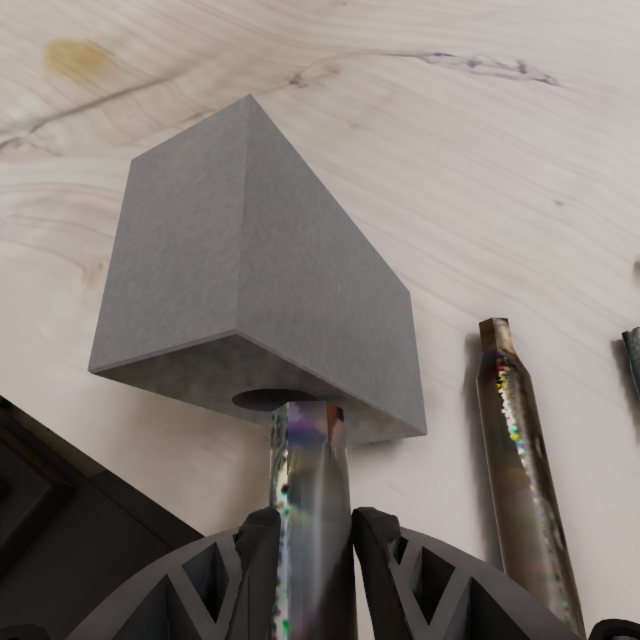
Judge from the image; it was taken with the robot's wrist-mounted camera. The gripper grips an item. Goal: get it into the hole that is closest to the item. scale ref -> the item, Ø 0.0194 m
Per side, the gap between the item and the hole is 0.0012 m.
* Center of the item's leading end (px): (307, 410)
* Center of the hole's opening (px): (274, 401)
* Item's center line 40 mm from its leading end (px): (312, 589)
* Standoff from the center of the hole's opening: 1.8 mm
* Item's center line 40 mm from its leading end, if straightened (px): (310, 588)
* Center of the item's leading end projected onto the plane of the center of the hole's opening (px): (307, 403)
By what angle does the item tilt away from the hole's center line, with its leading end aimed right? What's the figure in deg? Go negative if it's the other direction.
-1
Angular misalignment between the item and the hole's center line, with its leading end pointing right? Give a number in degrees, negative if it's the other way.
-1
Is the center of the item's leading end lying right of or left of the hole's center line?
Right
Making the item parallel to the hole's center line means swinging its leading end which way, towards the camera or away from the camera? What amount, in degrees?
Towards, 2°
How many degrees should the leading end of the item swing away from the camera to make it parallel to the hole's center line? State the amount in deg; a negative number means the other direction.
-2
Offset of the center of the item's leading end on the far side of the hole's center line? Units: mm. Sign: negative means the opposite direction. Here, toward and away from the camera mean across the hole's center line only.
2.5
